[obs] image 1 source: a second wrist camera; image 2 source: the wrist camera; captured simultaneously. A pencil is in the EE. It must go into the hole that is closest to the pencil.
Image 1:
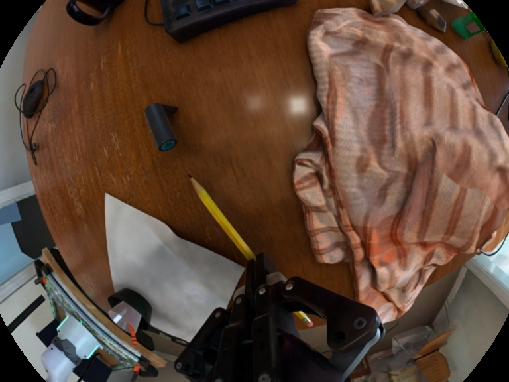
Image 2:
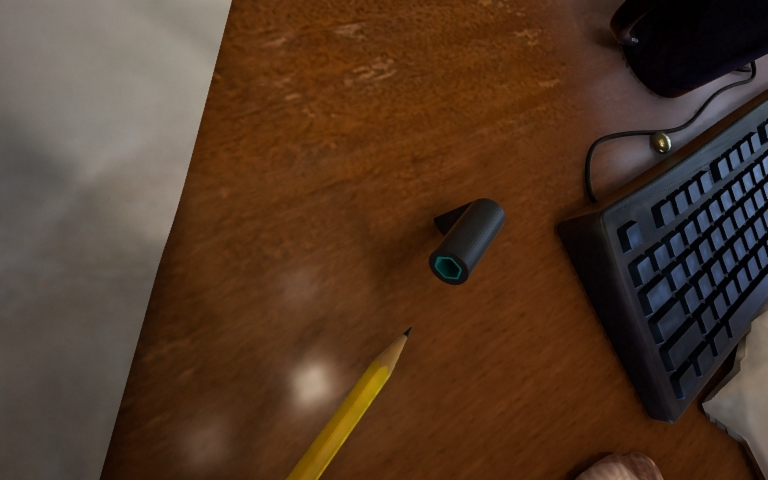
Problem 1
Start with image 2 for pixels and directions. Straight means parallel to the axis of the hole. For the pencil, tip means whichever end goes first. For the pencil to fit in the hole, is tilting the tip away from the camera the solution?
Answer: Yes

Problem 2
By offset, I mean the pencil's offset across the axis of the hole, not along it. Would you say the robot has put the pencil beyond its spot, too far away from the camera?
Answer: Yes

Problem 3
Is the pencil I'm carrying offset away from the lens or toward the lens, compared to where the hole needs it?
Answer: It's offset away from the lens.

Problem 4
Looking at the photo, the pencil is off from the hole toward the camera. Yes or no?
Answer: No
